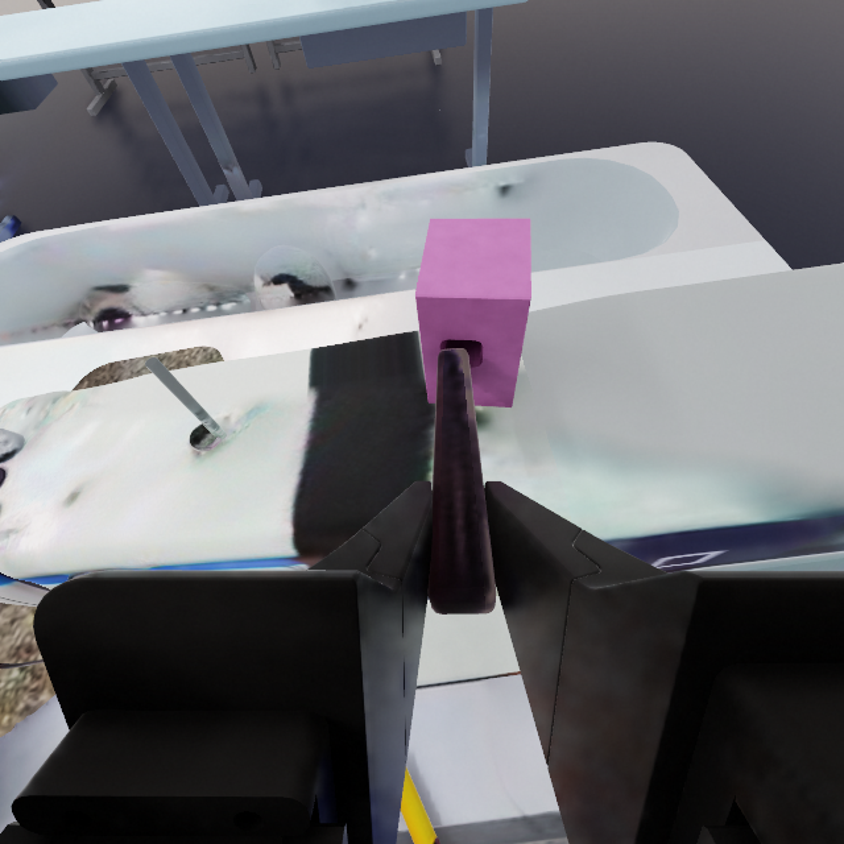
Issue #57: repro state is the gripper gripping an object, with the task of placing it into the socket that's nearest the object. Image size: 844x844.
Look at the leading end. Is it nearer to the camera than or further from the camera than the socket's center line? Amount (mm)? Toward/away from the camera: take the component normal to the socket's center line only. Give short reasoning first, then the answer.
Leading end at (453, 358), socket at (461, 353)
Gap along the axis ≈ 2.1 mm
Pushed straight in, it lands at (453, 353)
Its miss has a component of 0.7 px further from the camera
Scale that way ≈ 1.84 px/mm
Offset = 0.7 / 1.84 = 0.4 mm
Answer: Further, 0.4 mm
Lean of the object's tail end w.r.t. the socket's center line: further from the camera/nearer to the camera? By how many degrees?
Nearer, 11 degrees
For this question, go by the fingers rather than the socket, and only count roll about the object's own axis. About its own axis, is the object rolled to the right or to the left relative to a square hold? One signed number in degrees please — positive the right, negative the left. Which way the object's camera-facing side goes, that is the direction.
-6
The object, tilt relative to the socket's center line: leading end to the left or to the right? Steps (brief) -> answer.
Leading end at (453, 358)
50 mm back along its center line: (457, 471)
If it were straight, that would be at (438, 486)
The difference has a component of 16.8 px to the right
At about 3.48 px/mm, that's 16.8 / 3.48 = 4.8 mm
Its tail end leans asin(4.8 / 50) = 6° that way, so its leading end points to the left
Answer: Left
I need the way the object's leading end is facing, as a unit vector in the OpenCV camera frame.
[0.03, -0.73, 0.68]
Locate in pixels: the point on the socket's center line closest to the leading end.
(460, 358)
